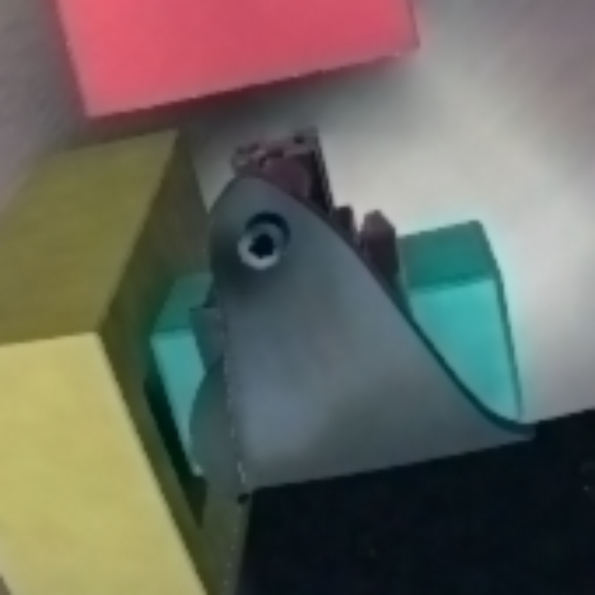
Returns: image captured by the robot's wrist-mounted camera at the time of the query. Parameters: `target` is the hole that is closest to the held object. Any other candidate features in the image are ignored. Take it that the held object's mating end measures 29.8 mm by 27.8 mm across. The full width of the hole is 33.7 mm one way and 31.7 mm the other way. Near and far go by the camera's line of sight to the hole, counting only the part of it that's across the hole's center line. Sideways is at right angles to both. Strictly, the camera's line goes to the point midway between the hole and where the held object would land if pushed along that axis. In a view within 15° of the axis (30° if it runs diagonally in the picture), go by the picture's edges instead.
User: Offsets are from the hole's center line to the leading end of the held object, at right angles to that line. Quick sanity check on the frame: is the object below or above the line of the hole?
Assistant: Above
